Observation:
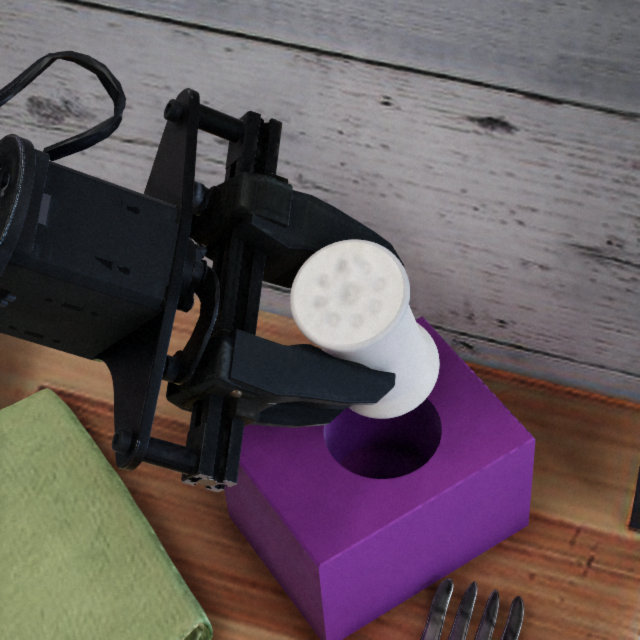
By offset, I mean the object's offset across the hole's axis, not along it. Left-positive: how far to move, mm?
1.5 mm
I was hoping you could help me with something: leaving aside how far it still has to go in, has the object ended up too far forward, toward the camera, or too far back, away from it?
back
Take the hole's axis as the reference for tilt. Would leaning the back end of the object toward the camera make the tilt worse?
Yes
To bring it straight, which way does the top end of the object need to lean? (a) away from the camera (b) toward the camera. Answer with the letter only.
a
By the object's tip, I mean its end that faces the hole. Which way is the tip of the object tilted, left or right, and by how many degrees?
Right, 10 degrees
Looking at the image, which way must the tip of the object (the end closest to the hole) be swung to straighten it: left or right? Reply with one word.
left
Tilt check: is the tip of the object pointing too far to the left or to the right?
right
